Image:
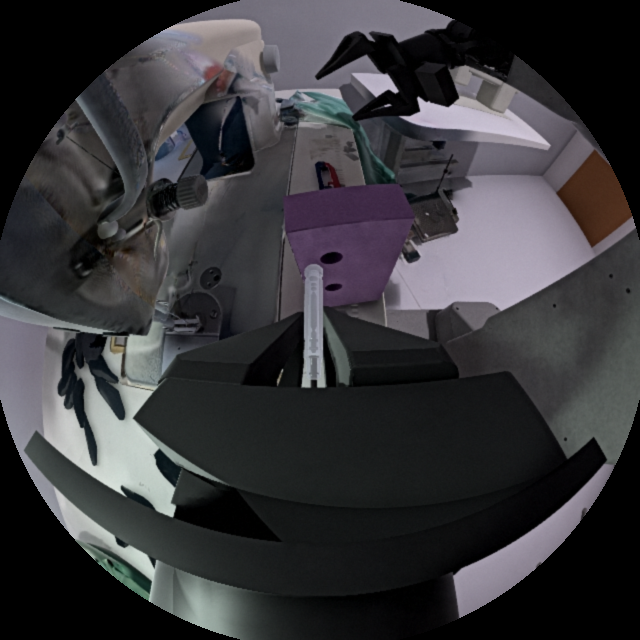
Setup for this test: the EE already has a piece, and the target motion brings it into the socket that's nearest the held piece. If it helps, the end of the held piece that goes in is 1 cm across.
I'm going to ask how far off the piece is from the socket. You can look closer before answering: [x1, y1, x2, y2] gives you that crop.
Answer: [260, 210, 370, 320]
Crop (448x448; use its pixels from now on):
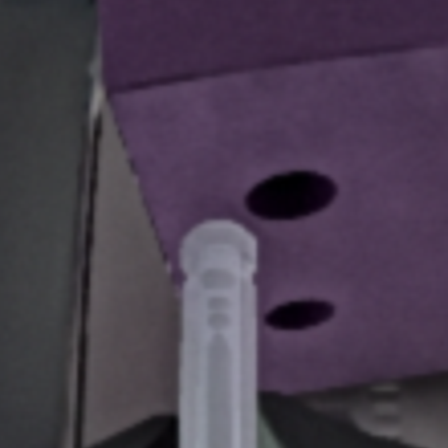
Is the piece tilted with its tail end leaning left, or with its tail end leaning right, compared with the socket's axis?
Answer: Left
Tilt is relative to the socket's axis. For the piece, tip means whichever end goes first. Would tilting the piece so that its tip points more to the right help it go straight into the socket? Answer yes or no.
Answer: no
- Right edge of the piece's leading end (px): [254, 232]
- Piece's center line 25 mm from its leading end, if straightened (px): [243, 408]
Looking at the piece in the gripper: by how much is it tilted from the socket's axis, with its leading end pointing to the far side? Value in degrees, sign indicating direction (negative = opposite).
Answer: 2.0
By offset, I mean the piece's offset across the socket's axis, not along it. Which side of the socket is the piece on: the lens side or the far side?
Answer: the far side
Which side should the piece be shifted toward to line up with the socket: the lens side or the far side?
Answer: the lens side
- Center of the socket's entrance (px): [291, 196]
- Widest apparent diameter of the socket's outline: 93 px
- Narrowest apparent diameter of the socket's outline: 47 px
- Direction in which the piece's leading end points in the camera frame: [-0.01, -0.95, 0.30]
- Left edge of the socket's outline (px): [245, 203]
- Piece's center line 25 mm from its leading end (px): [218, 408]
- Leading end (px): [219, 234]
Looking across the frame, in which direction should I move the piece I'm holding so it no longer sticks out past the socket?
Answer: To the right.
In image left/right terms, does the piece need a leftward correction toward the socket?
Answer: No
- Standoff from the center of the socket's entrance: 1.7 mm
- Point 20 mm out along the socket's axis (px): [315, 334]
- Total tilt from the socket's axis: 7.1°
